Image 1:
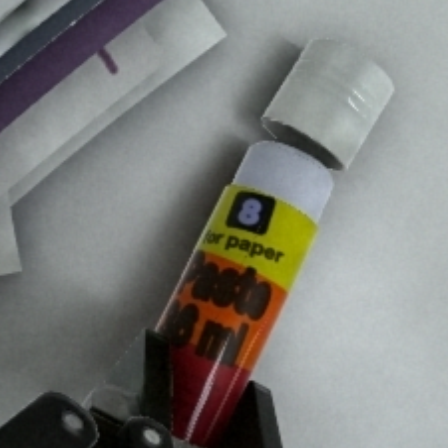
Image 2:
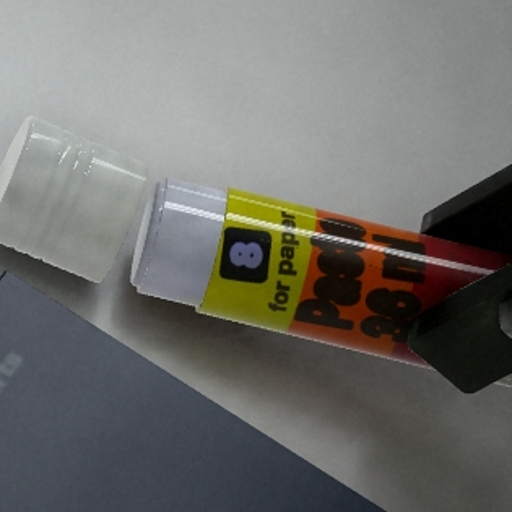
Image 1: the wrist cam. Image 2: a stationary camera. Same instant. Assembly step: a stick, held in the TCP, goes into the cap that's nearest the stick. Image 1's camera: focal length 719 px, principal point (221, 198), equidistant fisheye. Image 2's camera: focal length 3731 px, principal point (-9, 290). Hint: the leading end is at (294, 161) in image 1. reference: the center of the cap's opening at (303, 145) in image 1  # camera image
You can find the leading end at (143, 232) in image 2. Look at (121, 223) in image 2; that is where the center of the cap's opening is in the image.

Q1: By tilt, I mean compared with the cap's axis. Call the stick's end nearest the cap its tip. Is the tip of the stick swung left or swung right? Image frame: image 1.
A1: It's swung left.
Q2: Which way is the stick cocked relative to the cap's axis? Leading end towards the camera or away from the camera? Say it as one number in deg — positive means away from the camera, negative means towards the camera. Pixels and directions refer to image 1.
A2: +8
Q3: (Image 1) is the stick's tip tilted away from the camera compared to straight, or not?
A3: yes
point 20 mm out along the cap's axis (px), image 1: (267, 203)
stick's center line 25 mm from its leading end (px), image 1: (258, 237)
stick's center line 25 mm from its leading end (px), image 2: (250, 258)
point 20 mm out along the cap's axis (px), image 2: (202, 257)
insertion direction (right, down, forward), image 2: [-0.92, -0.38, -0.12]
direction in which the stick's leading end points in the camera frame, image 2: [-0.97, -0.24, -0.04]
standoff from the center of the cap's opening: 5 mm
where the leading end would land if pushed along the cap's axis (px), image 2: (121, 223)
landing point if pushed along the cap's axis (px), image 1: (303, 146)
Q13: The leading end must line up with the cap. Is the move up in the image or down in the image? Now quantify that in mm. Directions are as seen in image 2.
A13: 0 mm
